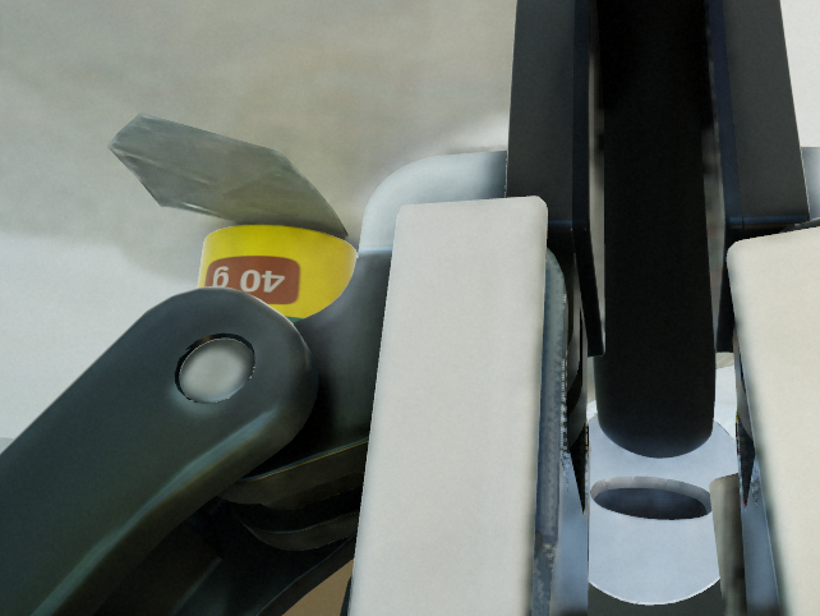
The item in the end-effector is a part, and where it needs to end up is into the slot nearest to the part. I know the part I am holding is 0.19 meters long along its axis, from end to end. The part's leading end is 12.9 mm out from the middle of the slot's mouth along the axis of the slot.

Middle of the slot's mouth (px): (652, 497)
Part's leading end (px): (654, 452)
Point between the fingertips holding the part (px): (648, 0)
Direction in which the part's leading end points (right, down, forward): [0.00, 0.60, 0.80]
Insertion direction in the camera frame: [-0.02, 0.29, 0.96]
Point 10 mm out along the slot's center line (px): (653, 492)
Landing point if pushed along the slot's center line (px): (652, 462)
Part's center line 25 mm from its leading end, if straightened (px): (659, 429)
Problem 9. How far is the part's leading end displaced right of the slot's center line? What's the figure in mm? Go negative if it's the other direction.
0.1
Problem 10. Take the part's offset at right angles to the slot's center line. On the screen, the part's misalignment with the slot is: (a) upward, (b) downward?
(a) upward
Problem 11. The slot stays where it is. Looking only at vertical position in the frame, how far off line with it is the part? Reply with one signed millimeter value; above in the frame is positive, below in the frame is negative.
+6.5 mm
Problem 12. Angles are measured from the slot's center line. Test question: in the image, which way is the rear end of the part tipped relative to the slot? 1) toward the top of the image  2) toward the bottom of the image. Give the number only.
1
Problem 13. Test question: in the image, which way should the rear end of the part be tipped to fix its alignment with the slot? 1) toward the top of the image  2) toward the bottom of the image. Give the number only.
2
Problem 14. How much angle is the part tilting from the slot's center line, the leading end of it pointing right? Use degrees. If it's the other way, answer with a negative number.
1
